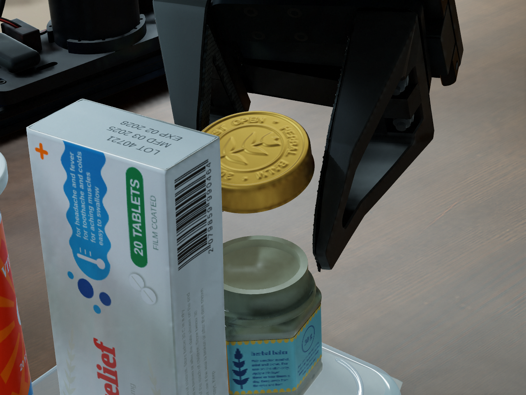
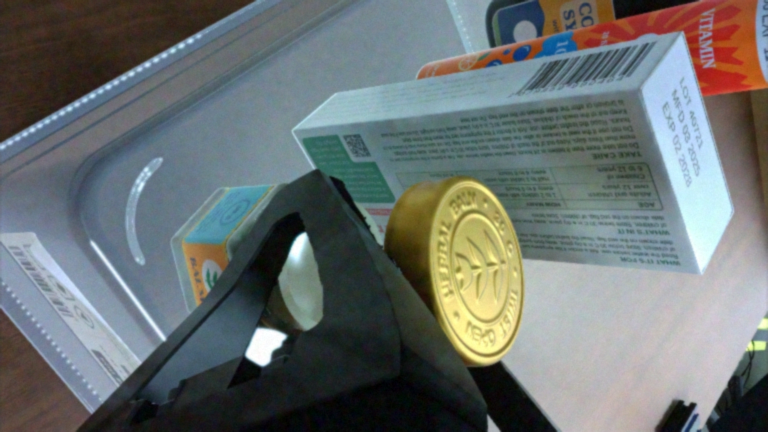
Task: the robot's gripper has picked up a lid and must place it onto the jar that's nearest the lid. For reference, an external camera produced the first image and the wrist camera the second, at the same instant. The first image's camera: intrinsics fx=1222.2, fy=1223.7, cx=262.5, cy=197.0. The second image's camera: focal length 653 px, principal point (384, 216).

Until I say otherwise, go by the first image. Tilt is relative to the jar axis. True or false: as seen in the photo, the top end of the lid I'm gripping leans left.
True

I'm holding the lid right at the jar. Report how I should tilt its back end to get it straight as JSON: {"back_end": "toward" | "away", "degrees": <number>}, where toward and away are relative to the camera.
{"back_end": "away", "degrees": 11.0}

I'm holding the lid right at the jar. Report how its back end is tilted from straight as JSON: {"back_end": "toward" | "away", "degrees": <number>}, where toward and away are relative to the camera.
{"back_end": "toward", "degrees": 11.0}

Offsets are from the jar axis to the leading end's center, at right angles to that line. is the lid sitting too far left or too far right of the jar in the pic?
too far right

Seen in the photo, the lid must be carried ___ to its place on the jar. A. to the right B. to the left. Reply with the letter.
B

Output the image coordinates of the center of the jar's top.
(255, 263)

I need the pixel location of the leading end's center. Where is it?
(252, 172)

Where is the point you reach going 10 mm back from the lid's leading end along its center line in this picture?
(248, 148)

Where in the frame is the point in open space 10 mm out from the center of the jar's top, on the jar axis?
(254, 238)

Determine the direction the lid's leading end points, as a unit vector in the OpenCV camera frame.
[0.12, 0.74, 0.67]

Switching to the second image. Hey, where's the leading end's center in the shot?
(440, 273)

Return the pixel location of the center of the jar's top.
(335, 265)

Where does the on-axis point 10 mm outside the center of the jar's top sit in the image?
(362, 267)

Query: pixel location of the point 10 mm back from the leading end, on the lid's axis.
(480, 268)

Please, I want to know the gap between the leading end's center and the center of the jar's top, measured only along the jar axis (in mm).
35.6 mm

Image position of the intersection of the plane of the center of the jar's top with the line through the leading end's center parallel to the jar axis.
(333, 265)

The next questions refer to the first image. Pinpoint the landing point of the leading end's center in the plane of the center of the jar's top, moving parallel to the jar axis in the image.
(258, 263)

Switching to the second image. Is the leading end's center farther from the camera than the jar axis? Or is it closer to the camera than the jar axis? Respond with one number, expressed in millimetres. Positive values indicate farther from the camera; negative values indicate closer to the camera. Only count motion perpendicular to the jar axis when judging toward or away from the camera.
-0.8

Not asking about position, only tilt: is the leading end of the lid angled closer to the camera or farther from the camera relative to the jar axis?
closer

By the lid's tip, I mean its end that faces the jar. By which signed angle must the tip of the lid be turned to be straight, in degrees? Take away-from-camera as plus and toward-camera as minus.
+6.5°
